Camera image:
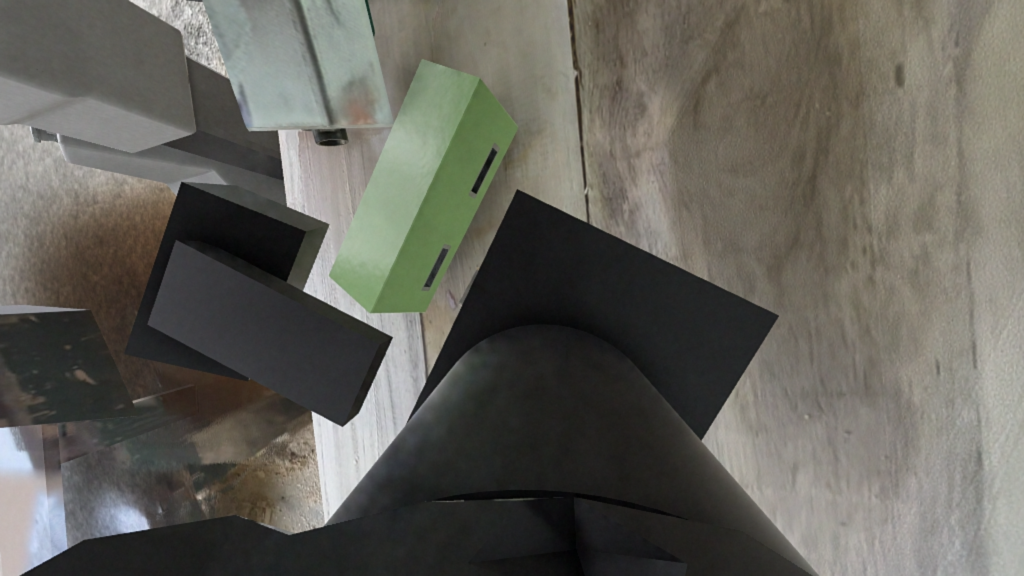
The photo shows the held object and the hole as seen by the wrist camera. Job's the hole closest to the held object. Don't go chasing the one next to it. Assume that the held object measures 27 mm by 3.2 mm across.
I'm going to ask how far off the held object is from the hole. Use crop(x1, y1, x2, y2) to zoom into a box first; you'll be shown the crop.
crop(400, 220, 510, 330)
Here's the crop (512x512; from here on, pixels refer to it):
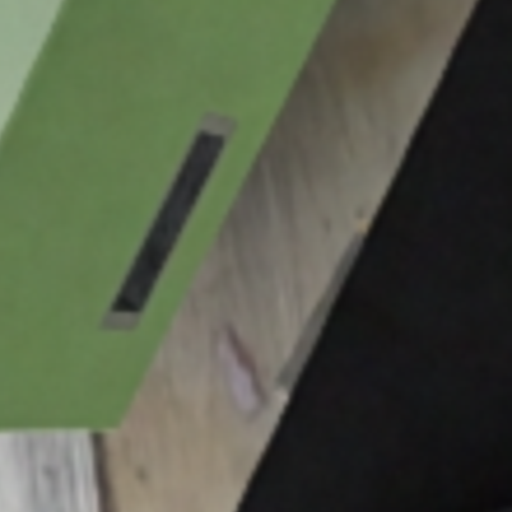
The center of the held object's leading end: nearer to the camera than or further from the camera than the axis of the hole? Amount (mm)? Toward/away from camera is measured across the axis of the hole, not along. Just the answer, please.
Nearer, 6.2 mm
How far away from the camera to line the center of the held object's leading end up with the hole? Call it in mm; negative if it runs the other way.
6.2
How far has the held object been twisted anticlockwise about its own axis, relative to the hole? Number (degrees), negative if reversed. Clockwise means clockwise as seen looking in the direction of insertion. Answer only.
-1
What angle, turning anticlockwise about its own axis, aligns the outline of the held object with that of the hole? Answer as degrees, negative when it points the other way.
1
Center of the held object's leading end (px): [320, 306]
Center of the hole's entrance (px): [168, 224]
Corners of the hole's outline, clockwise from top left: [199, 130], [227, 138], [140, 313], [109, 310]
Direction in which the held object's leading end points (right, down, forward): [-0.77, -0.51, 0.38]
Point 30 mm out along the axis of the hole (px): [310, 325]
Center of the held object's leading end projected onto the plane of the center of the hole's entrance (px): [159, 193]
